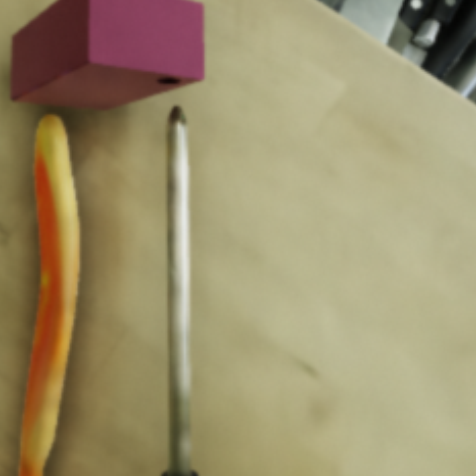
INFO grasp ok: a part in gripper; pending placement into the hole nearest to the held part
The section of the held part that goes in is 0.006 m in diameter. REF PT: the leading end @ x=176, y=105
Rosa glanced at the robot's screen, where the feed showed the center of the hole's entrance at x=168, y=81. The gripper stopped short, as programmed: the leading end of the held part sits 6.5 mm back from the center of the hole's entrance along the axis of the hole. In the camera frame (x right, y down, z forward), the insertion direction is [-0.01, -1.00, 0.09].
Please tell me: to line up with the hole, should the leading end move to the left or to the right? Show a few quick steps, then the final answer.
Leading end at x=176, y=105, hole at x=168, y=81
Gap along the axis ≈ 6.5 mm
Pushed straight in, it lands at x=176, y=82
Its miss has a component of 7.6 px to the right
Scale that way ≈ 3.63 px/mm
Offset = 7.6 / 3.63 = 2.1 mm
=> Left
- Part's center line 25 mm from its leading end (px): x=177, y=196
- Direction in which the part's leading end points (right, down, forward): [-0.01, -1.00, 0.09]
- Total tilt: 0°
